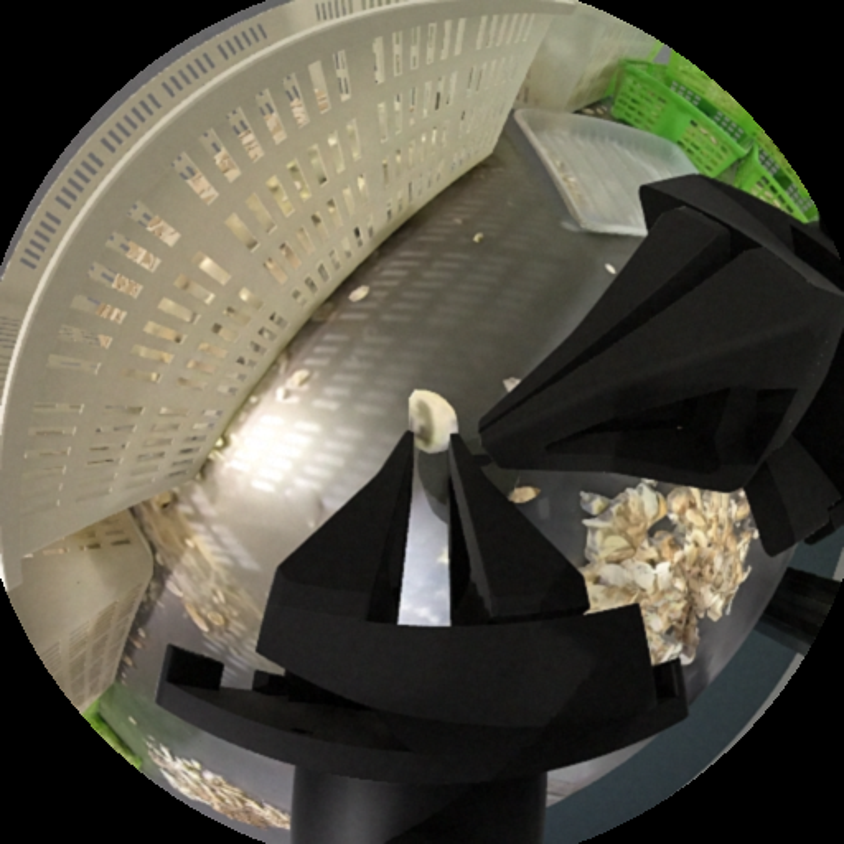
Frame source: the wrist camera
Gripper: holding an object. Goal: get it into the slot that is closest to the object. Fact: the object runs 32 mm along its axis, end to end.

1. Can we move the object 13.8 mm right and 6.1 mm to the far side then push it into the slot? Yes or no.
No. Swing the object's rear end 11° to the near side, pivoting on its leading end. Then make that move, and guide it straight in.
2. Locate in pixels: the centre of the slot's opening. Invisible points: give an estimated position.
[469, 461]
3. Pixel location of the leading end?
[436, 451]
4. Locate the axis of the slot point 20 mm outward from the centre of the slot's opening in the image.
[470, 439]
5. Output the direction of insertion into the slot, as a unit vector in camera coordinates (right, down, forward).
[0.12, 0.55, 0.83]
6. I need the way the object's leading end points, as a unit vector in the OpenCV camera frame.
[0.14, 0.70, 0.70]
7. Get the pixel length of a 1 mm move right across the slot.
2.1
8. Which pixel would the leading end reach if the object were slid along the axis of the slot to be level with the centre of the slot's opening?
[441, 475]
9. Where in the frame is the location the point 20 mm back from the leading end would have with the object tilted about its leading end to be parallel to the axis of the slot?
[431, 424]
